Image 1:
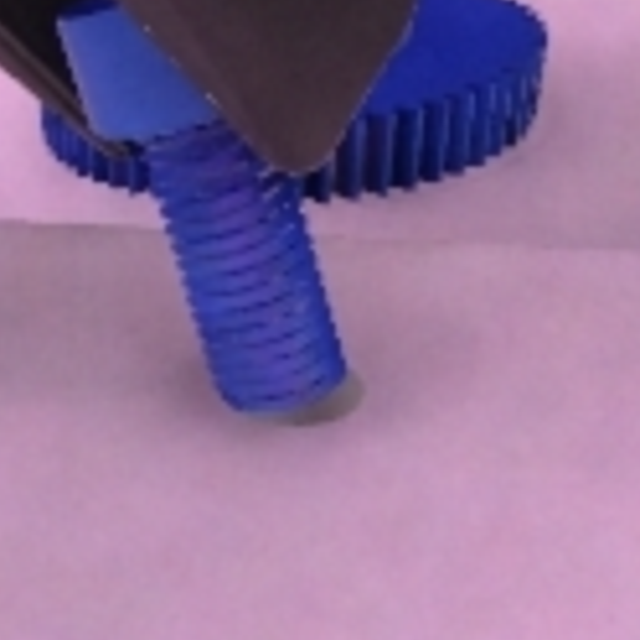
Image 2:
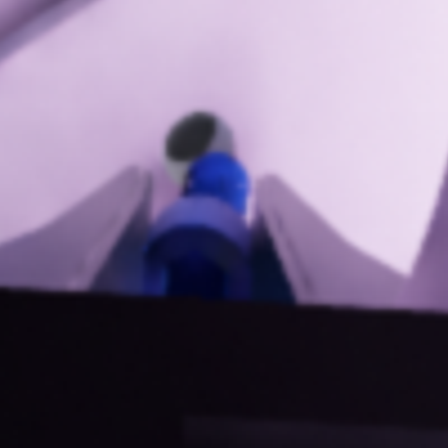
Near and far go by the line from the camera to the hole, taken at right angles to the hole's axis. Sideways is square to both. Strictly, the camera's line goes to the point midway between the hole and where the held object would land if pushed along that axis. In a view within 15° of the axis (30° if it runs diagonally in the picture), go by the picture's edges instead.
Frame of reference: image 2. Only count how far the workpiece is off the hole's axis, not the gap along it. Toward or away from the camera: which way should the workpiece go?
Toward the camera

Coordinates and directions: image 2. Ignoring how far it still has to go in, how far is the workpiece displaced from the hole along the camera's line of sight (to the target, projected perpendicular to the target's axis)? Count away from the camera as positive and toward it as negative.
+3.8 mm

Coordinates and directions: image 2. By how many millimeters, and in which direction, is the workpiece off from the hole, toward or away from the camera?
3.8 mm away from the camera

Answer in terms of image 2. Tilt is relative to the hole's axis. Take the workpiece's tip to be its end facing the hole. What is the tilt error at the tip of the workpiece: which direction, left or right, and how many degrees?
Right, 16°
